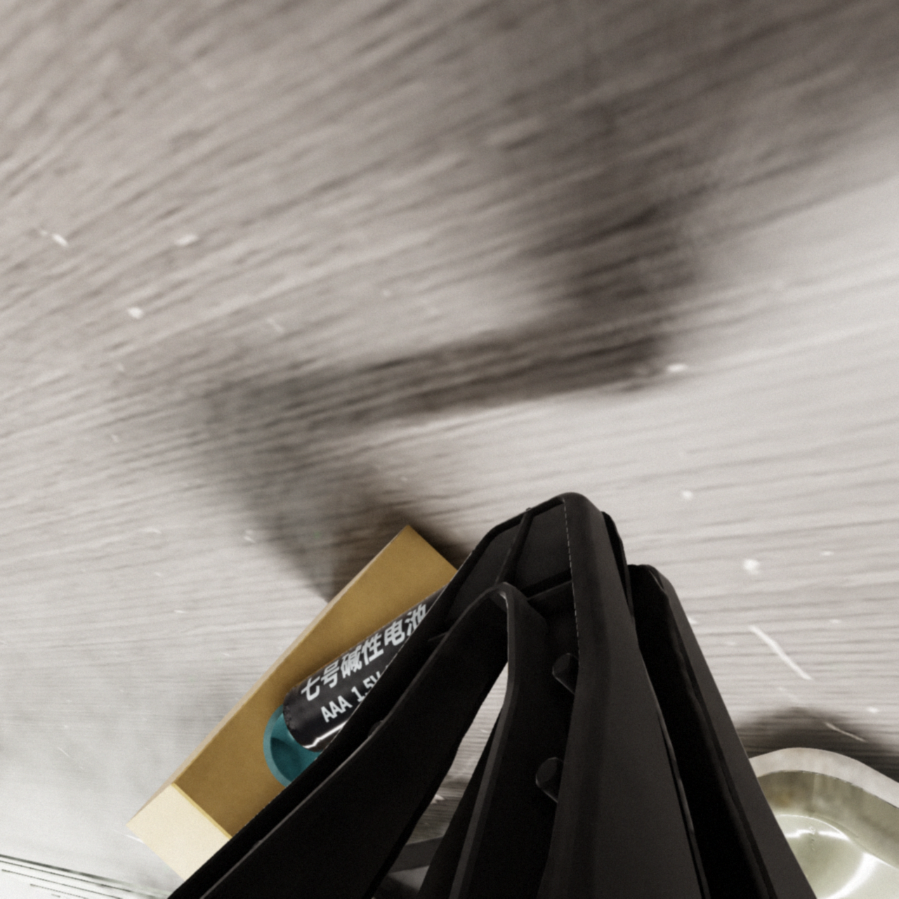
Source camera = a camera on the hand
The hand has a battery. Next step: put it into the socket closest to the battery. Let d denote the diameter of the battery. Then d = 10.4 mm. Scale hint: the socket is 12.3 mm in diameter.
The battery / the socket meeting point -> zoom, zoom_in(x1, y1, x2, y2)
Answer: zoom_in(180, 590, 430, 840)
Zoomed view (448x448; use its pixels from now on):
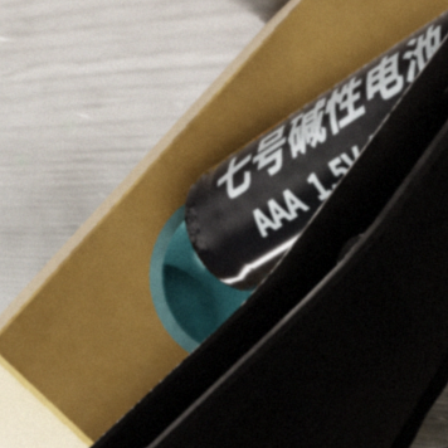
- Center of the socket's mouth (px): [236, 275]
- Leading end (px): [229, 233]
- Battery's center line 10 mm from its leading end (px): [312, 180]
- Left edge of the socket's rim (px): [162, 269]
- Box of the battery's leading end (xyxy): [178, 173, 278, 295]
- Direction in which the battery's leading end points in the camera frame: [-0.71, 0.53, 0.46]
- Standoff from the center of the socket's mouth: 0.0031 m
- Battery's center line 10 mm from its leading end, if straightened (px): [266, 206]
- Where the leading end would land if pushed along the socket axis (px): [218, 241]
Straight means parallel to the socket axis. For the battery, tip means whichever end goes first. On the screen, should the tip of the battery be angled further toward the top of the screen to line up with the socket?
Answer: Yes
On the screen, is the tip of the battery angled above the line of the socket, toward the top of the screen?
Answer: No
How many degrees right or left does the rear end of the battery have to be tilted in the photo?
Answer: 23.1° left.
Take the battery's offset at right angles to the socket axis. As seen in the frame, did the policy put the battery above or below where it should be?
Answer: Above
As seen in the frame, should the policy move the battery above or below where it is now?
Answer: Below
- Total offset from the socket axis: 0.0031 m
